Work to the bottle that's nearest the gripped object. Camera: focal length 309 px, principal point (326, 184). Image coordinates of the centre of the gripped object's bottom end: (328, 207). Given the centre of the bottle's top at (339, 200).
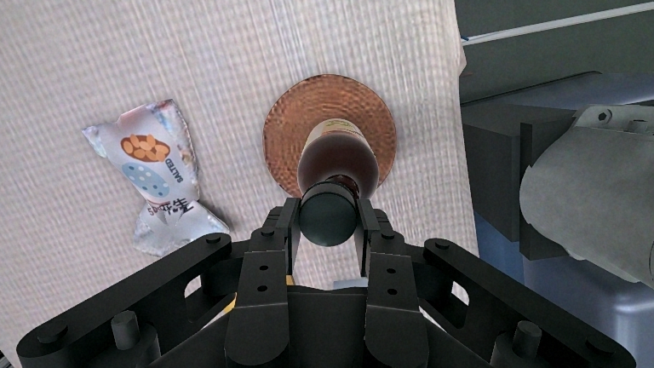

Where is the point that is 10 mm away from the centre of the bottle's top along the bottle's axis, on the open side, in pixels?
(340, 206)
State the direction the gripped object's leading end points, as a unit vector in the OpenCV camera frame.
[0.02, -0.31, 0.95]
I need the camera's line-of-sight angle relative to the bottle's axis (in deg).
20°
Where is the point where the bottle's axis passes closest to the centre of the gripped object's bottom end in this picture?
(340, 211)
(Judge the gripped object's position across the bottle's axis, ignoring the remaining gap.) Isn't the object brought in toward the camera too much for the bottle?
Yes
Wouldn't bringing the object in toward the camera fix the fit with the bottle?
No
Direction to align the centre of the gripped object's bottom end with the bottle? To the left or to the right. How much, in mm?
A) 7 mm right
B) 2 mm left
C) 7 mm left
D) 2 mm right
A
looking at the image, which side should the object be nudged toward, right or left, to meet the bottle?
right
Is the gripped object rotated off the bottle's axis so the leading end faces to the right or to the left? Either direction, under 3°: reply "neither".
neither
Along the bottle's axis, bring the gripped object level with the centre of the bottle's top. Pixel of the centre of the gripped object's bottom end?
(328, 196)
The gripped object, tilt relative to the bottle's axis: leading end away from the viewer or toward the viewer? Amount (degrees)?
Toward, 1°
